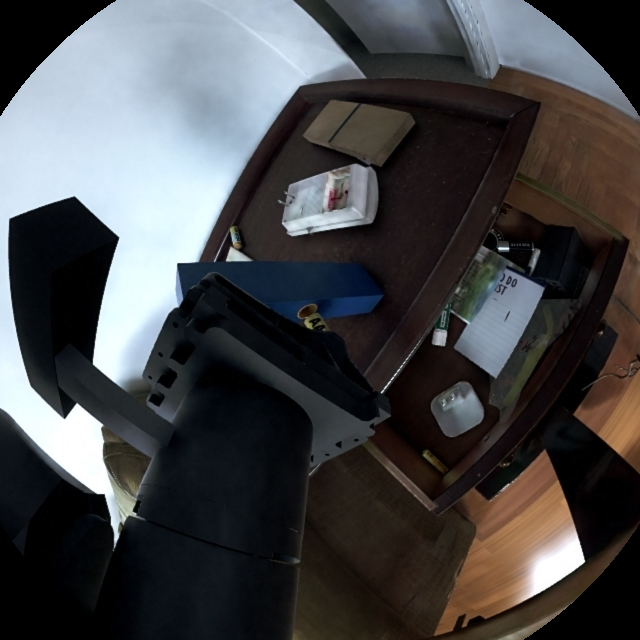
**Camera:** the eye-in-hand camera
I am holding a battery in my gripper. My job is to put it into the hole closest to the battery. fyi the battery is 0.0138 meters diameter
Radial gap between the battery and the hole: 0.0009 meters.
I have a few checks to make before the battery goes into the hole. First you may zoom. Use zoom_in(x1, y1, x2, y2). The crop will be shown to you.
zoom_in(270, 250, 370, 350)
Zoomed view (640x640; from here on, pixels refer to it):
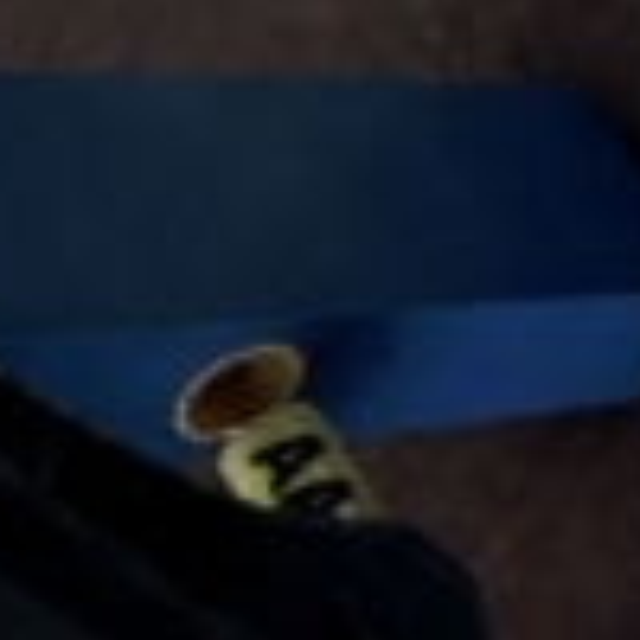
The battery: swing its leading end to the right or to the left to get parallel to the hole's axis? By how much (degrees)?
Right, 3 degrees
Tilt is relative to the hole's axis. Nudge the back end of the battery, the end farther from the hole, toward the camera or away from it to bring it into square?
Toward the camera
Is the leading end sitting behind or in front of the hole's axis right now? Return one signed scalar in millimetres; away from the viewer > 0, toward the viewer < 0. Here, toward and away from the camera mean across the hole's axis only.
2
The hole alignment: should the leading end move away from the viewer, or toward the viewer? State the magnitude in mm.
Toward, 2 mm
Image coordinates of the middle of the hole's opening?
(240, 394)
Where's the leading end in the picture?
(265, 434)
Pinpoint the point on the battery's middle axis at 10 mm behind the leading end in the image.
(308, 499)
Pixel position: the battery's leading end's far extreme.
(275, 451)
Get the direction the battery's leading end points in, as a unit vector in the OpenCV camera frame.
[-0.52, -0.78, 0.33]
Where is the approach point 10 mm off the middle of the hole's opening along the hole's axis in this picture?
(275, 456)
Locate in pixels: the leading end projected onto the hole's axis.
(260, 429)
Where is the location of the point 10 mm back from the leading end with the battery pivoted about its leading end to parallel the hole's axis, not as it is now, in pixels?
(302, 497)
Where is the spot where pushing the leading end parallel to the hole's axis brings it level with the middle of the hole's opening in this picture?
(245, 399)
